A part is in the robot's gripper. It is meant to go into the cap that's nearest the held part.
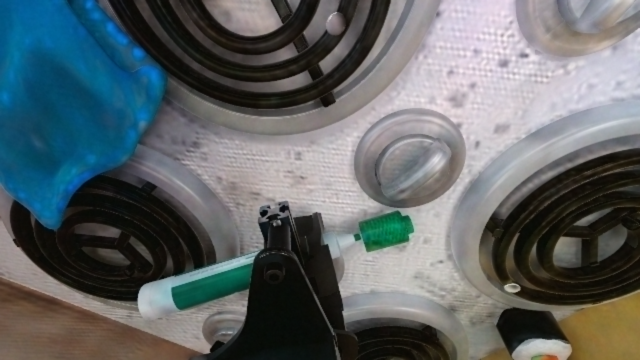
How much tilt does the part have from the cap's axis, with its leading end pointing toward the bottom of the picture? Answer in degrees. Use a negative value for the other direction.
-2

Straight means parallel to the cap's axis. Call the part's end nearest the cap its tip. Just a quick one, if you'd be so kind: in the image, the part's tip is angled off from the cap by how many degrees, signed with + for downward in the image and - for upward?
-2°

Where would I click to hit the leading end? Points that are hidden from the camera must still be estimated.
x=360, y=236

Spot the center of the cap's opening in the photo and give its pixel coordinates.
x=362, y=237

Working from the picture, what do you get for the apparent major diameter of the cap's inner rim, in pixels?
26 px

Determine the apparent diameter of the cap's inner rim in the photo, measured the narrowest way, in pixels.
0 px

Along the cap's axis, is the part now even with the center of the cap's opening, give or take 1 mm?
Yes

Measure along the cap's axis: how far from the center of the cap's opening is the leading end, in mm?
1 mm

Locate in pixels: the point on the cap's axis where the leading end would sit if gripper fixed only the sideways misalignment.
x=360, y=237

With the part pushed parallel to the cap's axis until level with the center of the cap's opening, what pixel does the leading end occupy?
x=361, y=235
